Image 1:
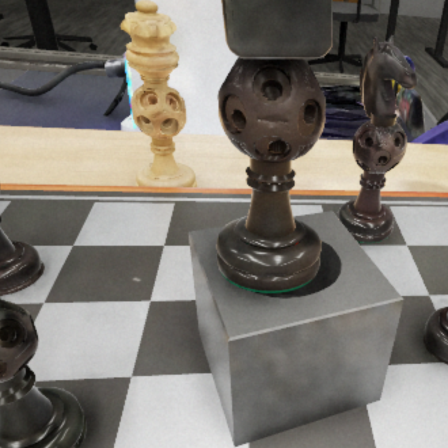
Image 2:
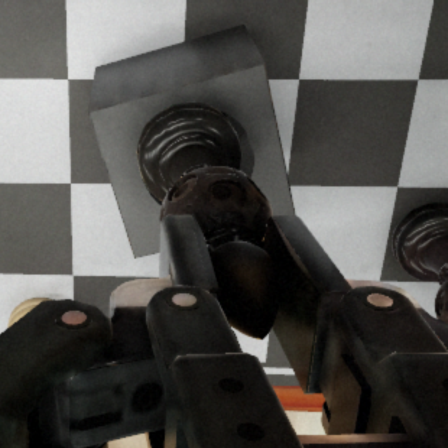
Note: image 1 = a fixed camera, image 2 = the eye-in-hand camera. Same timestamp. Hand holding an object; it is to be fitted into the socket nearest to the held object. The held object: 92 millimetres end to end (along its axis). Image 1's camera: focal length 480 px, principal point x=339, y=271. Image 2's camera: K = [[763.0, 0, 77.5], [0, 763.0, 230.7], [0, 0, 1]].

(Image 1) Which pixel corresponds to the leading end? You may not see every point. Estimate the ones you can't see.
x=268, y=267

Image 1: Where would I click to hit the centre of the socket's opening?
x=285, y=261

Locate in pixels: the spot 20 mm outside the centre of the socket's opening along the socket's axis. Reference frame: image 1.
x=287, y=204

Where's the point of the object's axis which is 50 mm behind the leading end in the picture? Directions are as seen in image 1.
x=275, y=90

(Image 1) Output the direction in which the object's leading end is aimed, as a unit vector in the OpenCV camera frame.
[-0.11, 0.85, 0.52]

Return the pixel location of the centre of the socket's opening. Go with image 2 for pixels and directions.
x=196, y=163

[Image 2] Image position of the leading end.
x=184, y=148

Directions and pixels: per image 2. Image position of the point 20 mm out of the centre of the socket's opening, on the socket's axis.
x=202, y=192

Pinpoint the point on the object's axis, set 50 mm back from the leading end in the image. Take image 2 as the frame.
x=216, y=232

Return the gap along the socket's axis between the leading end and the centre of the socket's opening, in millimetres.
1 mm

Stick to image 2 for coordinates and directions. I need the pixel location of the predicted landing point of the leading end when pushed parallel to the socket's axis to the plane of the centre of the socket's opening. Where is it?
x=184, y=147

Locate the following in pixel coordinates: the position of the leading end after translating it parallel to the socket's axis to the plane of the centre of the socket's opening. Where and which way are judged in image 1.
x=268, y=269

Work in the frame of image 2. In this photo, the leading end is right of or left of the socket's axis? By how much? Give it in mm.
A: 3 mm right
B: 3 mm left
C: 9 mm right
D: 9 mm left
B

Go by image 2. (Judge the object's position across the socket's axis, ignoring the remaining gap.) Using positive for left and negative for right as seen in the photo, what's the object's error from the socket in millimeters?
+3 mm

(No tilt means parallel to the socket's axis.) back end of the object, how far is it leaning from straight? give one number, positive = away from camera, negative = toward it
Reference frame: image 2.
+3°

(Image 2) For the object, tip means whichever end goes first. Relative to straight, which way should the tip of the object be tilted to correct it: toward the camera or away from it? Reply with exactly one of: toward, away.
away

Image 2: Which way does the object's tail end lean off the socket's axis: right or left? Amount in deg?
Right, 5°

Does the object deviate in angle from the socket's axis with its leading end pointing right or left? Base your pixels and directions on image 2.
Left

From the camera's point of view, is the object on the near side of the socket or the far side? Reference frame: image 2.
The near side.

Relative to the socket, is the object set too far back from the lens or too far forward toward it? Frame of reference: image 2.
Too far forward toward the lens, 6 mm.
